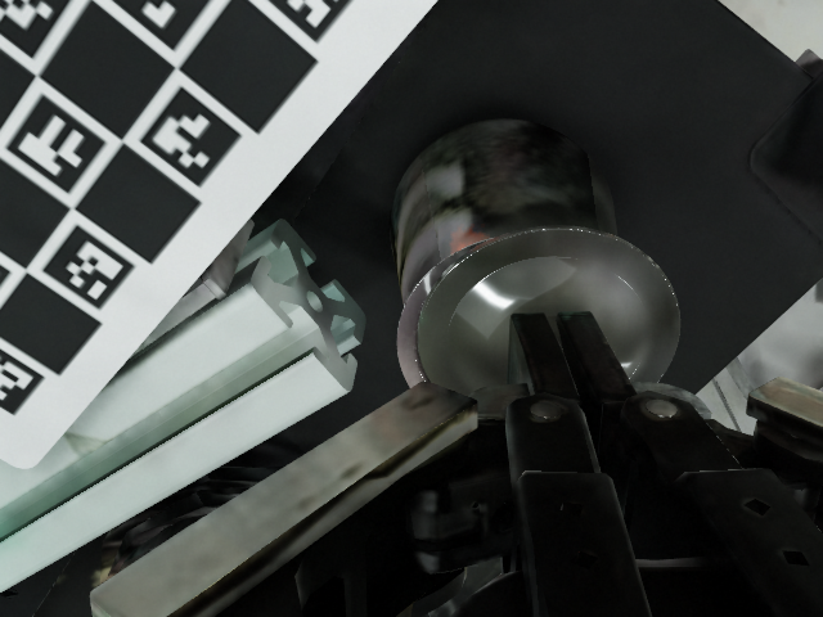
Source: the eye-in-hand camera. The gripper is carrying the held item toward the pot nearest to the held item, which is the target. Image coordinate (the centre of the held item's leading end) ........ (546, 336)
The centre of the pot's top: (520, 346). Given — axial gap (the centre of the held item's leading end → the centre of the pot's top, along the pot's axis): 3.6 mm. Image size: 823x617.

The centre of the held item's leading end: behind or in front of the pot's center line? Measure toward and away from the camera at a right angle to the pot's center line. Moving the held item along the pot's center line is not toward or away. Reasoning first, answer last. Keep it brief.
Leading end at (546, 336), pot at (520, 346)
Gap along the axis ≈ 3.6 mm
Pushed straight on, it lands at (544, 327)
Its miss has a component of 14.7 px toward the viewer
Scale that way ≈ 3.85 px/mm
Offset = 14.7 / 3.85 = 3.8 mm
Answer: in front

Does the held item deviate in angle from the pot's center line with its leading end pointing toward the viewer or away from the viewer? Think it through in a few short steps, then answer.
Leading end at (546, 336)
10 mm back along its center line: (551, 365)
If it were straight, that would be at (551, 361)
The difference has a component of 3.7 px away from the viewer
At about 4.06 px/mm, that's 3.7 / 4.06 = 0.9 mm
Its tail end leans asin(0.9 / 10) = 5° that way, so its leading end points toward the viewer
Answer: toward
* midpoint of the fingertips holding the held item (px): (549, 356)
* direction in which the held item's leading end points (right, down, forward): [0.03, -0.58, 0.82]
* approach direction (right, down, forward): [0.04, -0.50, 0.87]
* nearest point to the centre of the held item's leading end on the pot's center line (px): (521, 355)
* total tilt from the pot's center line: 5°
